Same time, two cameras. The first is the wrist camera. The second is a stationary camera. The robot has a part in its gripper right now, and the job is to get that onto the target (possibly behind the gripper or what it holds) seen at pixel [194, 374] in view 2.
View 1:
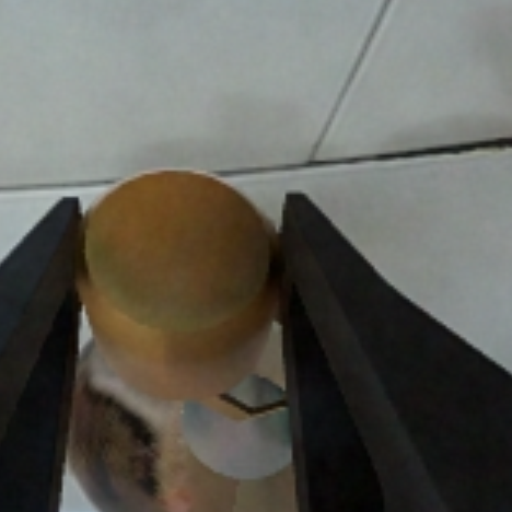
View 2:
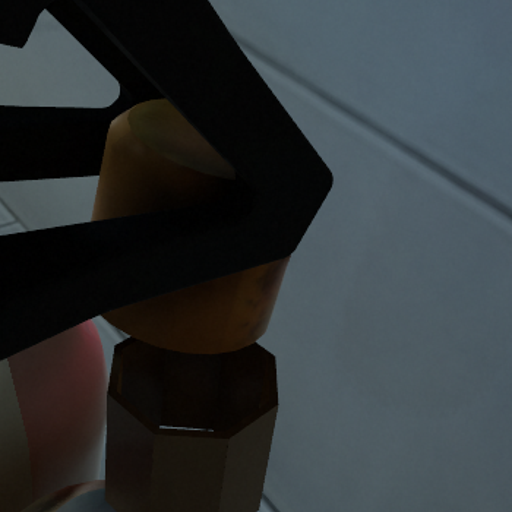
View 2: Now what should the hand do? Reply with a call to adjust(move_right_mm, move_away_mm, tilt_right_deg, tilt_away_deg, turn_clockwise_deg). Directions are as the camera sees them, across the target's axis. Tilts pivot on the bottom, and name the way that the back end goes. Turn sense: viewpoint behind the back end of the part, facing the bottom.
adjust(4.0, -15.5, -10, -6, 0)
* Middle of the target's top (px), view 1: (260, 343)
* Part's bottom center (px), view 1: (181, 317)
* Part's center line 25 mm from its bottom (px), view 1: (186, 257)
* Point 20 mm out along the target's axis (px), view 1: (277, 325)
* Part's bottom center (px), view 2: (177, 291)
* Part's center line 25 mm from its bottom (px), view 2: (215, 162)
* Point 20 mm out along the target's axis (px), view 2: (205, 275)
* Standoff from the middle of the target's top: 4 mm
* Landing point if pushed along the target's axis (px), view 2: (176, 310)
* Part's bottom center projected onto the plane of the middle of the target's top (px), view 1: (180, 321)

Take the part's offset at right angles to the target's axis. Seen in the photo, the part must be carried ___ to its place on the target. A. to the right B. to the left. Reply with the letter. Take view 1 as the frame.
A

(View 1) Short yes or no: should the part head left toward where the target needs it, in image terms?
No
